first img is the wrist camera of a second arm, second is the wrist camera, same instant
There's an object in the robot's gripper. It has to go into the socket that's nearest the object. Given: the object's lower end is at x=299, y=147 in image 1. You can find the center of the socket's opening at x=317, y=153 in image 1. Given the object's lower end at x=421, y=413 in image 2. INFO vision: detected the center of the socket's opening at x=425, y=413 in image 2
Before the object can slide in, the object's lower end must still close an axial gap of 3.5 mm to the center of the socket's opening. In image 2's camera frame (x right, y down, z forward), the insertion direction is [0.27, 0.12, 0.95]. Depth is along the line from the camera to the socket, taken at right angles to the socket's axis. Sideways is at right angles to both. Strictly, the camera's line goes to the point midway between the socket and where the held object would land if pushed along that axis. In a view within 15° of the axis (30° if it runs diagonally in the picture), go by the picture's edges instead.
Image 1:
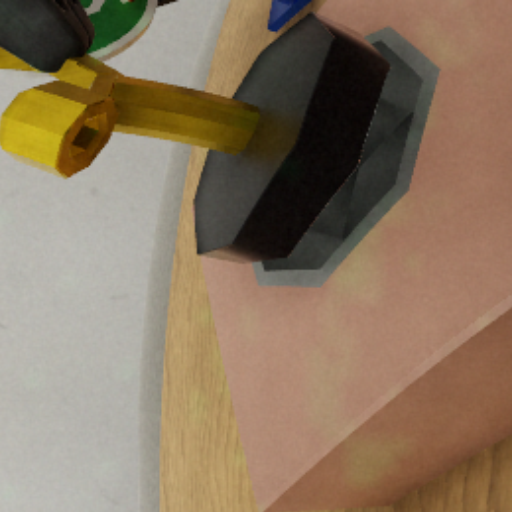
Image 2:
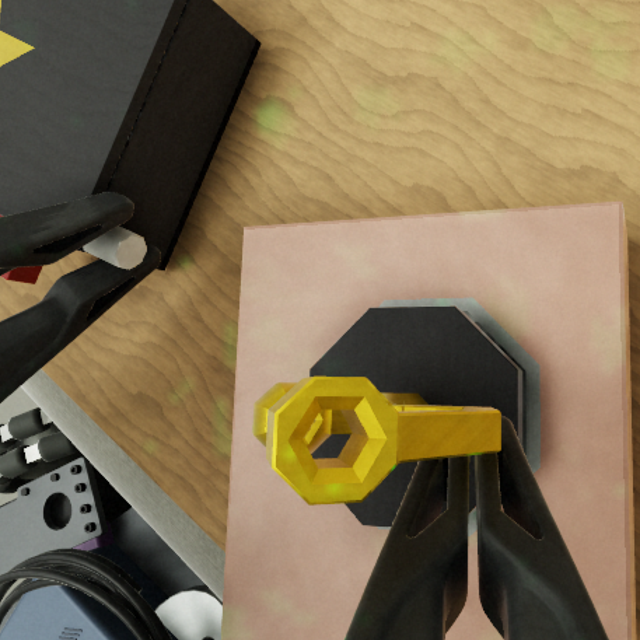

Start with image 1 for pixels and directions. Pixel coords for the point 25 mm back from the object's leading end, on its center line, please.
x=158, y=110
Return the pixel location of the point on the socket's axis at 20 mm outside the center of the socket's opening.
x=210, y=123
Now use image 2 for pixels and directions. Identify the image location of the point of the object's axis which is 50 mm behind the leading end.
x=330, y=422
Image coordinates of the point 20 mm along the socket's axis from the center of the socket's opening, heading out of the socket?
x=391, y=417
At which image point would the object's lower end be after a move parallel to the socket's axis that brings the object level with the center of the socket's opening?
x=426, y=412
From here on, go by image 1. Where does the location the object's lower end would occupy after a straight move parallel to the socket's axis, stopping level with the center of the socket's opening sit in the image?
x=316, y=153
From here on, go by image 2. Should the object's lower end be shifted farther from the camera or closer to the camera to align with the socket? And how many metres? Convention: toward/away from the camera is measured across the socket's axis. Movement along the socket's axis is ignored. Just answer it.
0.000 m
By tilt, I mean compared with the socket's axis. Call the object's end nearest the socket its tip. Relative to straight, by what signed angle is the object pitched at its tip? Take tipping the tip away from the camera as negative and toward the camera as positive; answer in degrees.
-5°
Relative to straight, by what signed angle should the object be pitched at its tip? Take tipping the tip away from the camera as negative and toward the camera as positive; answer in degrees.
+5°
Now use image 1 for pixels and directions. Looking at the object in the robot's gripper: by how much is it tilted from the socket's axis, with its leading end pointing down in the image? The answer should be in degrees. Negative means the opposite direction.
1
